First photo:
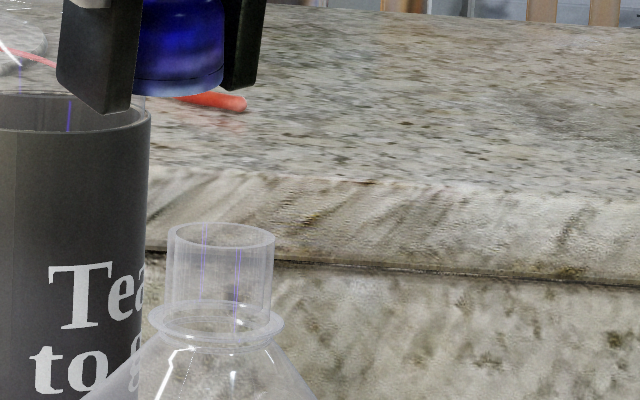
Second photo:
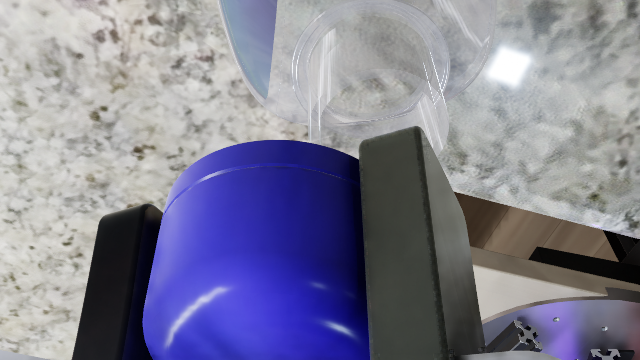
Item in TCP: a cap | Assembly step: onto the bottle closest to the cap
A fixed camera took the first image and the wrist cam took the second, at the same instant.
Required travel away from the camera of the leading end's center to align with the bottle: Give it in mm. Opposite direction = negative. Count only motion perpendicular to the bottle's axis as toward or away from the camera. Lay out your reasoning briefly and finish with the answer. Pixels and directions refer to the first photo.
The first photo: leading end at [157, 75], bottle at [221, 234]
The second photo: leading end at [285, 224], bottle at [378, 131]
Let g be the gap along the axis, d the offset away from the first photo's camera, and s the offset to the right in the first photo
s ≈ -16.9 mm
In the first photo it looks 36.1 mm out along the axis: 0.97 g + 0.25 d = 36.1
In the second photo it looks 10.3 mm out along the axis: 0.57 g - 0.76 d + 0.31 s = 10.3
Solving: g = 35.6 mm, d = 6.3 mm
So: -6.3
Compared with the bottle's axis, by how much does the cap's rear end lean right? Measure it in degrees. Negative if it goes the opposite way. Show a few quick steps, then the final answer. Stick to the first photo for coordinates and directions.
Leading end at [157, 75]
10 mm back along its center line: [159, 34]
If it were straight, that would be at [159, 33]
The difference has a component of 0.2 px left
At about 4.33 px/mm, that's 0.2 / 4.33 = 0.0 mm
Its rear end leans asin(0.0 / 10) = 0° that way
So: 0
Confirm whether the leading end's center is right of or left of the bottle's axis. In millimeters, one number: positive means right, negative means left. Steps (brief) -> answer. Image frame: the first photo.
Leading end at [157, 75], bottle at [221, 234]
Gap along the axis ≈ 35.8 mm
Pushed straight on, it lands at [150, 224]
Its miss has a component of 72.0 px left
Scale that way ≈ 4.25 px/mm
Offset = 72.0 / 4.25 = 16.9 mm
So: -16.9
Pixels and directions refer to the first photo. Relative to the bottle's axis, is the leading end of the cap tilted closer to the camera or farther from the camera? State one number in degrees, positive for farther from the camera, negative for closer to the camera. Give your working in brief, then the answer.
Leading end at [157, 75]
10 mm back along its center line: [159, 34]
If it were straight, that would be at [159, 33]
The difference has a component of 1.0 px closer to the camera
At about 0.68 px/mm, that's 1.0 / 0.68 = 1.5 mm
Its rear end leans asin(1.5 / 10) = 9° that way, so its leading end points farther from the camera
So: 9
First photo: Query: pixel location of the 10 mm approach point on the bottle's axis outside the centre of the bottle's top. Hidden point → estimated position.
[224, 193]
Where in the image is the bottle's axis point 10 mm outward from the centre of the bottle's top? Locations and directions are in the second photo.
[382, 164]
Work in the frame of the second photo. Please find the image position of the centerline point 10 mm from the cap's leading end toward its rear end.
[280, 290]
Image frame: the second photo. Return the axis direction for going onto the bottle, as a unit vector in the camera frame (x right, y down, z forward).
[-0.01, -0.62, 0.78]
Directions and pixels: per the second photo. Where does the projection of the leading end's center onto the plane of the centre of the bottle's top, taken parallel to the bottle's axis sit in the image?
[292, 83]
